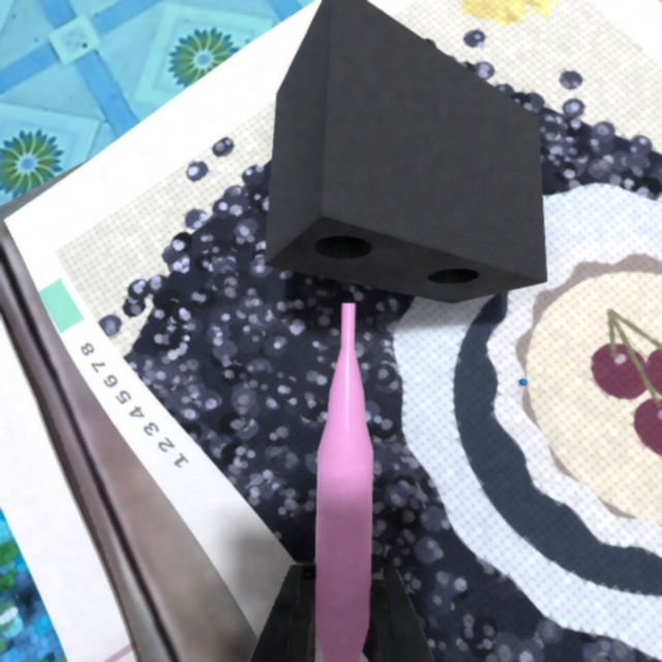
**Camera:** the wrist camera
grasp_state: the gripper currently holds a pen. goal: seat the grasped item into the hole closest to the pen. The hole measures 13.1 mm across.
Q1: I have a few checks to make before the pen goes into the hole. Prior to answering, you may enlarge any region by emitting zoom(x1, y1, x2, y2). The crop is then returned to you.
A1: zoom(130, 120, 500, 490)
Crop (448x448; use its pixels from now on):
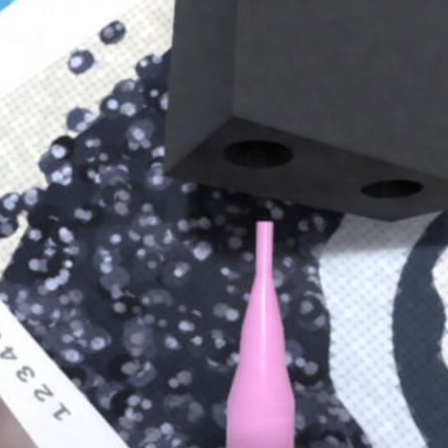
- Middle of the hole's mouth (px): [257, 155]
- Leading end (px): [264, 222]
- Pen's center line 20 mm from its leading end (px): [262, 340]
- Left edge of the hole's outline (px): [221, 154]
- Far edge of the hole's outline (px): [257, 168]
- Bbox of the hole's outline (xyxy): [221, 140, 293, 168]
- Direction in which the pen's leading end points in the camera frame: [0.02, -1.00, 0.05]
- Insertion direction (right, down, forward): [0.04, -0.99, 0.15]
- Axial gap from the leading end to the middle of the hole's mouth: 13.3 mm
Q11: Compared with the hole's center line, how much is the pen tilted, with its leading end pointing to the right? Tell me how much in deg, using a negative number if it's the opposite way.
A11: -1
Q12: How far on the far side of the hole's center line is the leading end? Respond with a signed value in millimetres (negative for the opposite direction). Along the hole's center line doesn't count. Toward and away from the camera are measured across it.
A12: -3.1
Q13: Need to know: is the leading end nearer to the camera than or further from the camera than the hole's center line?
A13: Nearer
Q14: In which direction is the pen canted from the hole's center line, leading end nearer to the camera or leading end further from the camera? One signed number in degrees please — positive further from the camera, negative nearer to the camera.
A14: -6
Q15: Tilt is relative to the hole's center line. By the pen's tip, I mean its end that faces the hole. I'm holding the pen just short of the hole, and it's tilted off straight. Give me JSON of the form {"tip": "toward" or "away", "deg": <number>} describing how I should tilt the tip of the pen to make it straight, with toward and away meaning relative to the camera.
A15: {"tip": "away", "deg": 6}
